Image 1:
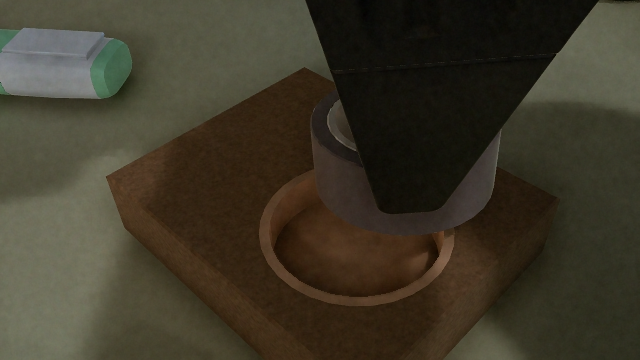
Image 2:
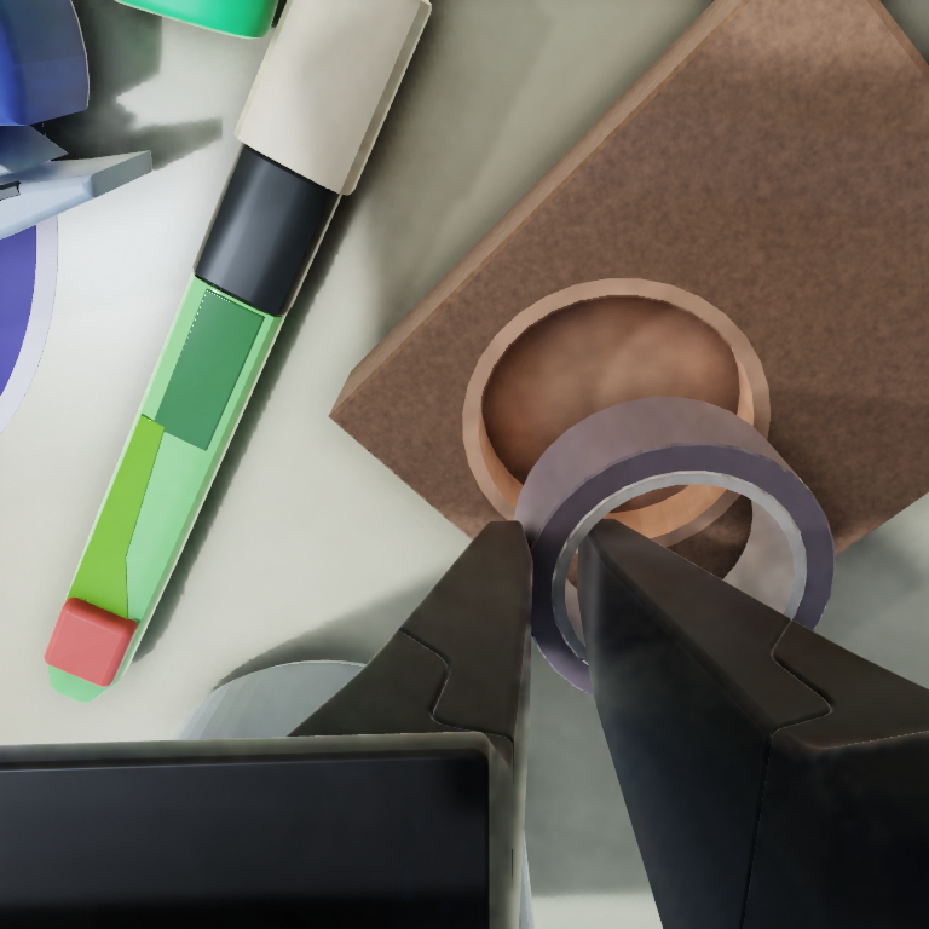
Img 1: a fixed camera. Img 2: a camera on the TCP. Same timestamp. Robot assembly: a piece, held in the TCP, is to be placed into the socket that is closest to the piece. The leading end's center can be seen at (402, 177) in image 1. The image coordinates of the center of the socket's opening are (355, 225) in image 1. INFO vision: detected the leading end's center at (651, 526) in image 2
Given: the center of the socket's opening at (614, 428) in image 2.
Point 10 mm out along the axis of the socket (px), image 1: (356, 191)
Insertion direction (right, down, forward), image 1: [0.03, 0.74, 0.67]
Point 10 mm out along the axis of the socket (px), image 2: (620, 460)
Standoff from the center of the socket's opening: 9.3 mm
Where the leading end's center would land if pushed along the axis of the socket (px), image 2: (643, 492)
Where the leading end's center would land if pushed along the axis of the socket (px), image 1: (400, 209)
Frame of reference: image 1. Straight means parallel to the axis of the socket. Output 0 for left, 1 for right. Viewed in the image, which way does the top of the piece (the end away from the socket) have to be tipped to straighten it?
1
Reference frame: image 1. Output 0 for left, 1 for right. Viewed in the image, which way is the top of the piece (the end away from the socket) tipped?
0
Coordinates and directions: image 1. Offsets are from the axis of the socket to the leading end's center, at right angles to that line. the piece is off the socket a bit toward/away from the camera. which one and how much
away, 5.8 mm
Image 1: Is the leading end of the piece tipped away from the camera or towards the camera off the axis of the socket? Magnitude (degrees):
Towards, 5 degrees
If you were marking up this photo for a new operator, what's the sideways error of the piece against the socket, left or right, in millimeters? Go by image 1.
Right, 9.3 mm
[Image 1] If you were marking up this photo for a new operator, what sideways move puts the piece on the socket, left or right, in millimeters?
Left, 9.3 mm
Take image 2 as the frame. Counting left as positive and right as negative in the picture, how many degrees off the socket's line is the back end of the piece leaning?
-6°
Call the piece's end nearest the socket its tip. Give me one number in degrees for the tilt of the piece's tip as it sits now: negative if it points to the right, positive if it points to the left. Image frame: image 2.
+6°
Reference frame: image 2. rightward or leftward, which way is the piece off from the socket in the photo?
rightward
